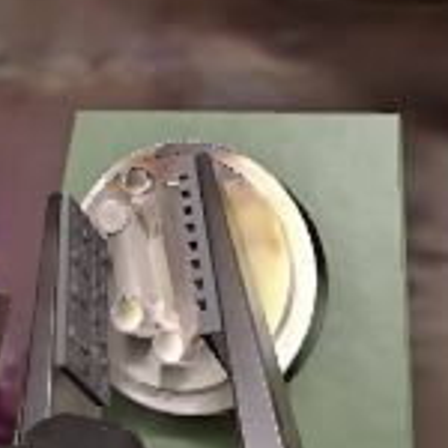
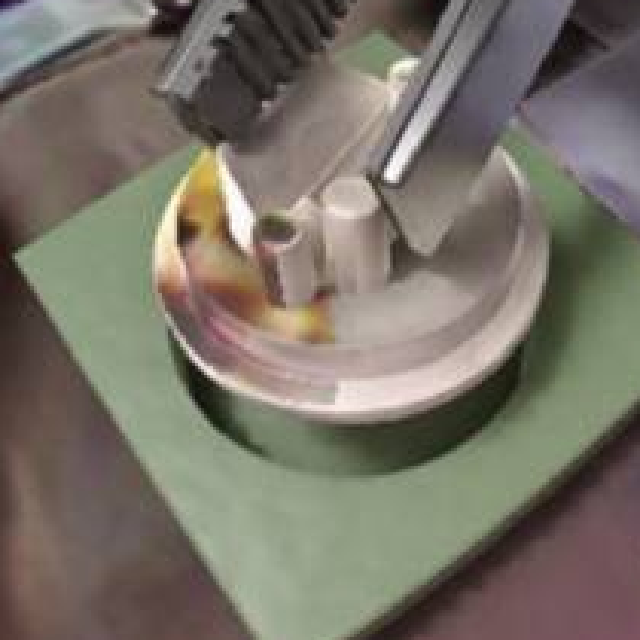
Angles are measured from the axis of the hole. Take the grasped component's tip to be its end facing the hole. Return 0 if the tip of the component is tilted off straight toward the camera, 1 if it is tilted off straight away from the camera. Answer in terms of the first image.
1
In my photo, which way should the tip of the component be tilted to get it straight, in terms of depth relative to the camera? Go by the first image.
Toward the camera
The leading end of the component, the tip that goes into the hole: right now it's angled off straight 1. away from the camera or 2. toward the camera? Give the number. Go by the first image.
1
